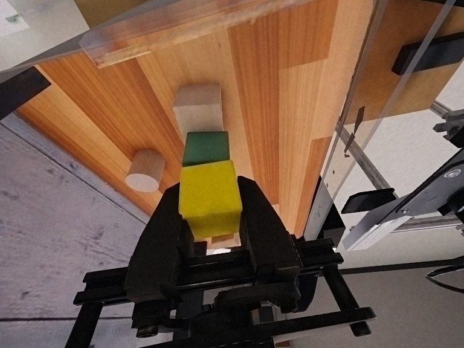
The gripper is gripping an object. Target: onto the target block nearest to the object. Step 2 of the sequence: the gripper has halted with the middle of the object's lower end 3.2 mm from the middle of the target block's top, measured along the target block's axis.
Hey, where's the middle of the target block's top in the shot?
(208, 178)
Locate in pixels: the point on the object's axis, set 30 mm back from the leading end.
(215, 225)
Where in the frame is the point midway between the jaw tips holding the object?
(212, 192)
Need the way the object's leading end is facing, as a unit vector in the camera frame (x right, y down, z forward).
[-0.14, -0.76, 0.63]
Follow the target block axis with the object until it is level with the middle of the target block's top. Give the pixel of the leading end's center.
(211, 173)
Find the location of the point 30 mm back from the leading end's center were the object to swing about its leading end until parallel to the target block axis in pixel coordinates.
(209, 226)
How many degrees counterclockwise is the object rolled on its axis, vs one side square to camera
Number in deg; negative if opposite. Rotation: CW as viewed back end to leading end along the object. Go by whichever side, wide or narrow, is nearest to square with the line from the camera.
7
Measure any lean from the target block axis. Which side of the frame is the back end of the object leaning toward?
Right
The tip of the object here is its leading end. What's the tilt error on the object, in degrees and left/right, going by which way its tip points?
5° left
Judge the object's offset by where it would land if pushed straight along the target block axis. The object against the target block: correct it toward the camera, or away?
away
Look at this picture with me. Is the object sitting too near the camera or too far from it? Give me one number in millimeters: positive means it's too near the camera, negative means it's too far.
+4.3 mm
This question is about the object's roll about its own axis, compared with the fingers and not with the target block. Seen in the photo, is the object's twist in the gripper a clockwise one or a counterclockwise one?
It's a counterclockwise twist.
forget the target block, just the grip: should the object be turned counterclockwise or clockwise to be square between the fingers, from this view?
clockwise
